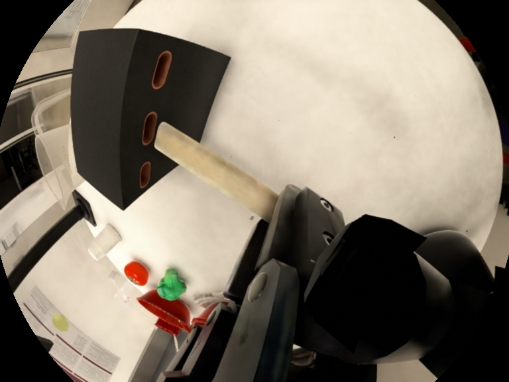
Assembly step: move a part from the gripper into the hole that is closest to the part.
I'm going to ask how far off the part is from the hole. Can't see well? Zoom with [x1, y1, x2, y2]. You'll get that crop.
[100, 20, 280, 200]
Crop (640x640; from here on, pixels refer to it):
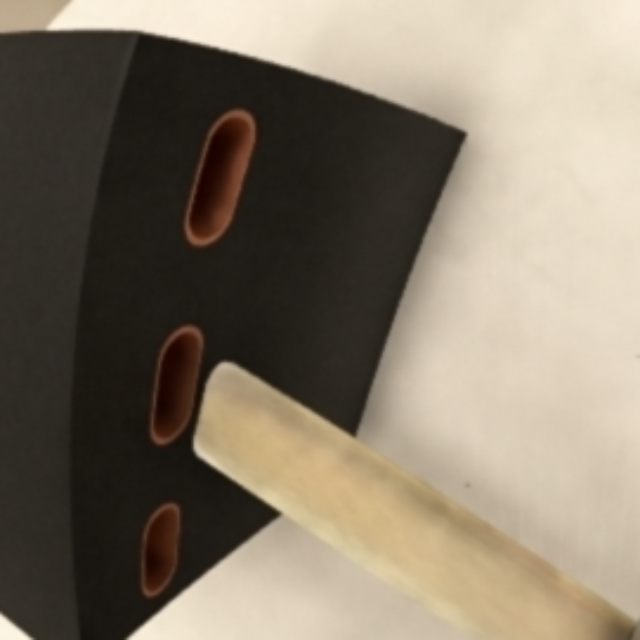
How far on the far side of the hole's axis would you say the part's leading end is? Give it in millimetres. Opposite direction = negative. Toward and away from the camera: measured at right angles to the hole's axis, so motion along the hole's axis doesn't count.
-4
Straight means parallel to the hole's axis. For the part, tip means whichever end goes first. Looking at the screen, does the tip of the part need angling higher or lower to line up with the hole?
Lower
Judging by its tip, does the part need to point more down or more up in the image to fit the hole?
down
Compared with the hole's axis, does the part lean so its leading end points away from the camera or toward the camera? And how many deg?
0 degrees
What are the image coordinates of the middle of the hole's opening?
(176, 386)
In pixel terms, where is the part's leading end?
(208, 406)
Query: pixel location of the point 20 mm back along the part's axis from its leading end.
(333, 488)
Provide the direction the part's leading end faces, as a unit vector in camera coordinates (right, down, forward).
[-0.84, -0.54, -0.05]
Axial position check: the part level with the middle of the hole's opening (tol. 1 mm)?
No
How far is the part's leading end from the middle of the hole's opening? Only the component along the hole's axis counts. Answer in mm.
9 mm
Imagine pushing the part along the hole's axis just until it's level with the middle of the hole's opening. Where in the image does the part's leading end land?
(160, 382)
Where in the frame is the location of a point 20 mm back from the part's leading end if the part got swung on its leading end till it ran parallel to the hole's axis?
(343, 472)
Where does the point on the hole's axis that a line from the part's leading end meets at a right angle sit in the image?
(224, 409)
